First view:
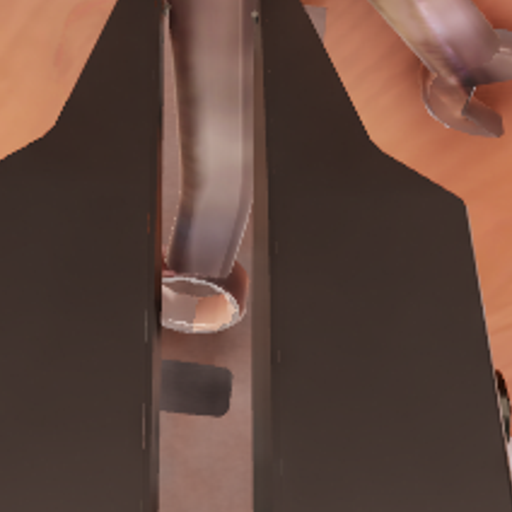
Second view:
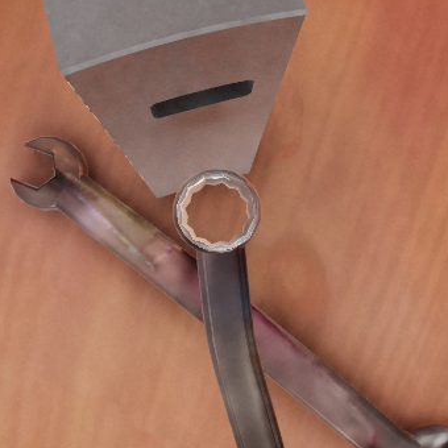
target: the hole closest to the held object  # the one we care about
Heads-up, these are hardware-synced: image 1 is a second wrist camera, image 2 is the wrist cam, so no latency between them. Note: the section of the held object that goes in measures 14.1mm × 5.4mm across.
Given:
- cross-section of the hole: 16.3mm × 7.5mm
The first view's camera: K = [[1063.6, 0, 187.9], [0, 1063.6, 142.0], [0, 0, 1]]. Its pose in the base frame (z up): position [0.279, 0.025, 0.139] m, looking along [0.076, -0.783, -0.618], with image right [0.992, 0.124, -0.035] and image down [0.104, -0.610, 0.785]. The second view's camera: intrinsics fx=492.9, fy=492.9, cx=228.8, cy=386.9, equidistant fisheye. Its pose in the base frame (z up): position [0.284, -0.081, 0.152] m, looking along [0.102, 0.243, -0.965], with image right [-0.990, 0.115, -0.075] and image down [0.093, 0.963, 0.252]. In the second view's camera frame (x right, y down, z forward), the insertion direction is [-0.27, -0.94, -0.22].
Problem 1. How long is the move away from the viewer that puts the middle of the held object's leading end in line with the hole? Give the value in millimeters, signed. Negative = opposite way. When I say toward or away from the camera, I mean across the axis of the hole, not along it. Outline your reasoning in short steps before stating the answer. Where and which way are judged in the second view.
The second view: leading end at [205, 171], hole at [202, 98]
The first view: leading end at [192, 318], hole at [171, 385]
Let g be the gap along the axis, d the offset away from the second view's camera, and s the offset to the right in the second view
s ≈ -2.8 mm
In the second view it looks 11.7 mm out along the axis: 0.94 g + 0.34 d + 0.01 s = 11.7
In the first view it looks 8.1 mm out along the axis: 0.43 g + 0.89 d + 0.17 s = 8.1
Solving: g = 10.9 mm, d = 4.4 mm
Final answer: -4.4
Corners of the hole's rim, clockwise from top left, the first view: [117, 353], [234, 367], [227, 419], [106, 404]
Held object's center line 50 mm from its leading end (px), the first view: [177, 52]
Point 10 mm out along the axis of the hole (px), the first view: [167, 351]
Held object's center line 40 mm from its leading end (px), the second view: [269, 402]
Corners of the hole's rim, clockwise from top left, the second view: [148, 105], [254, 78], [251, 95], [154, 120]
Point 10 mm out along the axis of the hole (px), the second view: [219, 155]
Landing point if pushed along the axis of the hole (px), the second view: [187, 112]
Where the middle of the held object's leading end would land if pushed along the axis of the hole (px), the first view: [194, 357]
